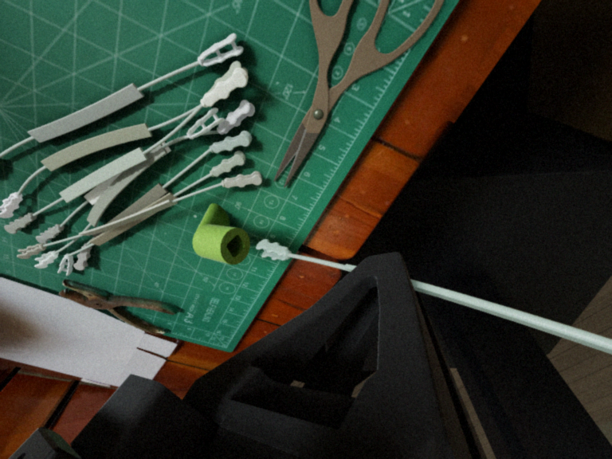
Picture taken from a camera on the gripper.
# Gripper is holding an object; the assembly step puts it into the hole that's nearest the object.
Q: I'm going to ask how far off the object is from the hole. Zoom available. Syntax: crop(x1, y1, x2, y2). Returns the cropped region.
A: crop(220, 190, 330, 300)
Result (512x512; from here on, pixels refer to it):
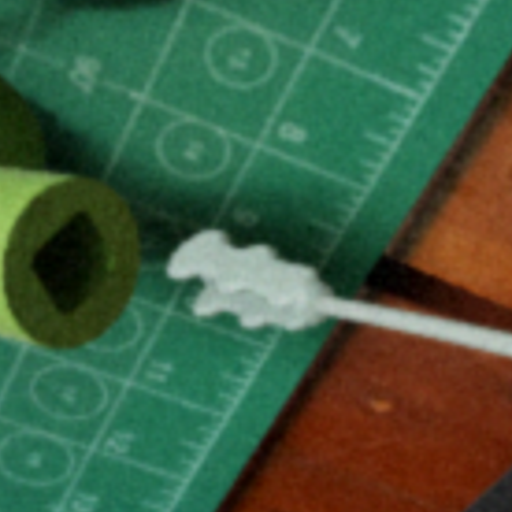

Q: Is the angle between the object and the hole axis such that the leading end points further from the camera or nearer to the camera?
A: Further

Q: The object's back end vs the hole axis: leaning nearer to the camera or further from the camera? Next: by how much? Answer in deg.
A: 11° nearer

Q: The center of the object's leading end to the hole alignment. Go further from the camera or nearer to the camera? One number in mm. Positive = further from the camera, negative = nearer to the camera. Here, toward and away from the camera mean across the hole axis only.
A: -0.3

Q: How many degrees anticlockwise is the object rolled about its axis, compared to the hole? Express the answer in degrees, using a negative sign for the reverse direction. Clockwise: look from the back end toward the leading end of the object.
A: 1

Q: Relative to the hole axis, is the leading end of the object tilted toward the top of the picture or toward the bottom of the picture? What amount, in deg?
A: 5° up

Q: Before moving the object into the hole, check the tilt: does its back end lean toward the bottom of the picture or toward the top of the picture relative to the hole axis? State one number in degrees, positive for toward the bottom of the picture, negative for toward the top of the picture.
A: 5
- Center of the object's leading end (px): (195, 269)
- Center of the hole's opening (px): (74, 263)
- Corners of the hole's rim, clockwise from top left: (26, 260), (84, 206), (119, 266), (65, 321)
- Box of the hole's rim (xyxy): [26, 206, 119, 321]
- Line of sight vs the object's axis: 34°
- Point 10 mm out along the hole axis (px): (114, 271)
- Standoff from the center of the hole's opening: 27.6 mm
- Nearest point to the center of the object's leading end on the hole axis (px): (191, 285)
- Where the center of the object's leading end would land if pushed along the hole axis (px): (79, 248)
